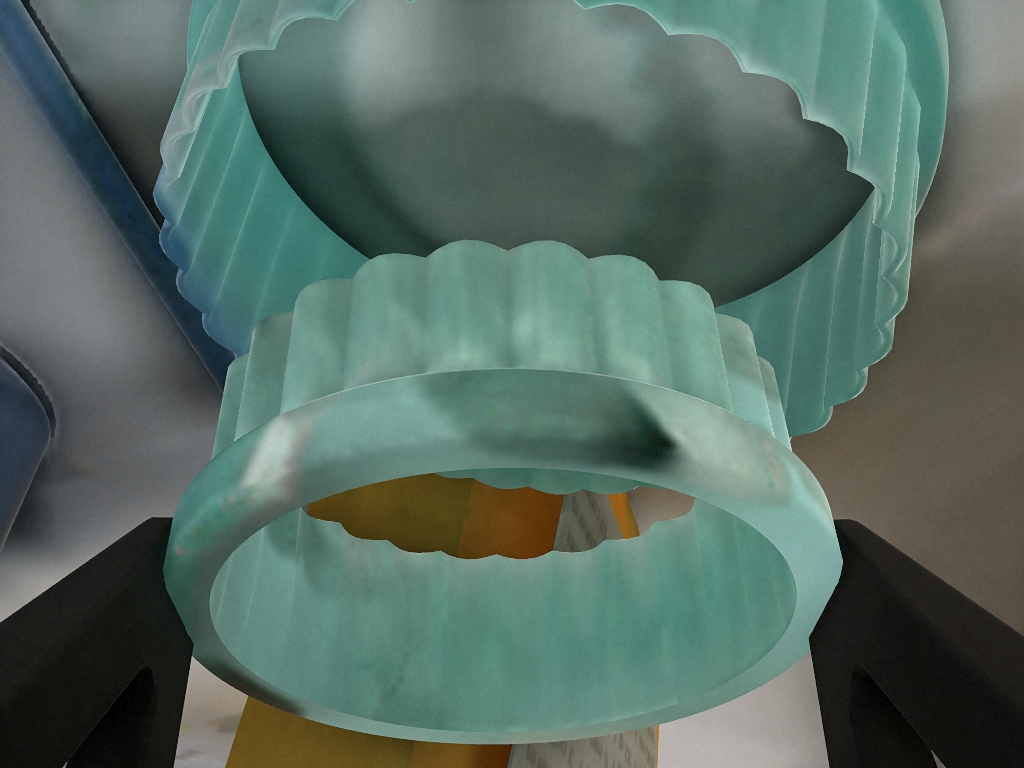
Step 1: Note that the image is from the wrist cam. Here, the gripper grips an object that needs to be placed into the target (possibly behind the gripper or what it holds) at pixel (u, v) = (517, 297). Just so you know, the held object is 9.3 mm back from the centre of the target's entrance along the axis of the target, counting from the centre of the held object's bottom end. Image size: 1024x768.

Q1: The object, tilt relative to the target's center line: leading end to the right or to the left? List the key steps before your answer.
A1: Leading end at (500, 429)
20 mm back along its center line: (503, 588)
If it were straight, that would be at (467, 585)
The difference has a component of 35.5 px to the right
At about 9.67 px/mm, that's 35.5 / 9.67 = 3.7 mm
Its rear end leans asin(3.7 / 20) = 11° that way, so its leading end points to the left
=> left
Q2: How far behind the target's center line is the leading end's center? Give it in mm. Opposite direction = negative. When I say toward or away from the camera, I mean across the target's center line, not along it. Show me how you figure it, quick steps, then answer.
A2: Leading end at (500, 429), target at (517, 297)
Gap along the axis ≈ 9.3 mm
Pushed straight in, it lands at (514, 367)
Its miss has a component of 68.5 px away from the viewer
Scale that way ≈ 5.6 px/mm
Offset = 68.5 / 5.6 = 12.2 mm
=> 12.2
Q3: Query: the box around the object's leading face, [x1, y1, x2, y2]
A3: [221, 236, 776, 561]
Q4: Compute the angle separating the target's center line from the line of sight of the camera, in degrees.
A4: 48
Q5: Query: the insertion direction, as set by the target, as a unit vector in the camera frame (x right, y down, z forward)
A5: [0.16, -0.78, 0.61]
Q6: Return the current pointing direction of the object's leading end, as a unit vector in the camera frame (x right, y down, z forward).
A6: [-0.02, -0.80, 0.60]
